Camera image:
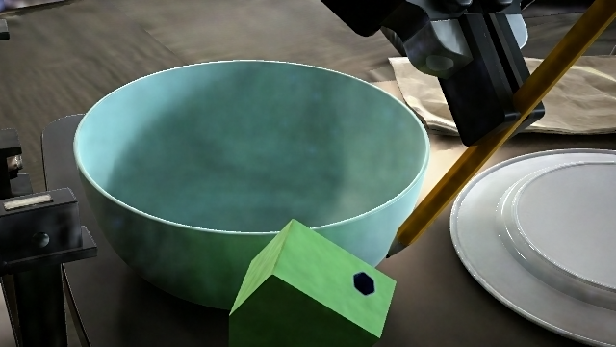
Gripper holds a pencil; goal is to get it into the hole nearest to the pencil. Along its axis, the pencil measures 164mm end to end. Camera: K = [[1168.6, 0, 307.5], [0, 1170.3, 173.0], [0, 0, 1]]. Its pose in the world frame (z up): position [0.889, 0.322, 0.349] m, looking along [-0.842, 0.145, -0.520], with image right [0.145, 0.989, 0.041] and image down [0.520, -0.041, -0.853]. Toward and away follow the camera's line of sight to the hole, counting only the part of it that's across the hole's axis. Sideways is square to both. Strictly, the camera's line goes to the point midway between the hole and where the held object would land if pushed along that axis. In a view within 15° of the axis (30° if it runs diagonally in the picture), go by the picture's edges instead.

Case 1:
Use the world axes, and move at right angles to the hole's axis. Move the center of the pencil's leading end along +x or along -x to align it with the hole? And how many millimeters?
5 mm -x

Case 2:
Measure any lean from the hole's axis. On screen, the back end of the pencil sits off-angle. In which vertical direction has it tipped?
Up

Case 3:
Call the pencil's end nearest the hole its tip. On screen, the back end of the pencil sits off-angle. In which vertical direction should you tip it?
Down

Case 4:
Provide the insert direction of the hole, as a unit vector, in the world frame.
[-0.40, -0.40, -0.83]

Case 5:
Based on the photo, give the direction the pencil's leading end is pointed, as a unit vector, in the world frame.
[-0.33, -0.35, -0.88]

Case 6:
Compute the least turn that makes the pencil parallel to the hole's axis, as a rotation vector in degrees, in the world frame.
[-3, 4, 0]

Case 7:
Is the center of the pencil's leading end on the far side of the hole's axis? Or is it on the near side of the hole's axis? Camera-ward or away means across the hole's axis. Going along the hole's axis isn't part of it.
Near side

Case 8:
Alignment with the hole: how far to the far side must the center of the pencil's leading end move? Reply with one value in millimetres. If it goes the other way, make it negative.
+8

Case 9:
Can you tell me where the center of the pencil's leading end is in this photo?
(386, 258)

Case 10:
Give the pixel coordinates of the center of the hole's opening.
(364, 283)

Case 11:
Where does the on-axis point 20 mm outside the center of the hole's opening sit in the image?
(391, 259)

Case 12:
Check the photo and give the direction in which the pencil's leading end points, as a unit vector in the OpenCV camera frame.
[-0.43, 0.59, 0.69]

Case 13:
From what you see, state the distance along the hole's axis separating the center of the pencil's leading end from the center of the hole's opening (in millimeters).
26

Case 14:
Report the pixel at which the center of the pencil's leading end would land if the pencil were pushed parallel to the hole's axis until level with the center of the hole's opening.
(349, 290)

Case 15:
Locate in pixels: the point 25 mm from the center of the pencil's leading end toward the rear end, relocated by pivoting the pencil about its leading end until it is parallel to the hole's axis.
(424, 224)

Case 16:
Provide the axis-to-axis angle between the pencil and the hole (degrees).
5
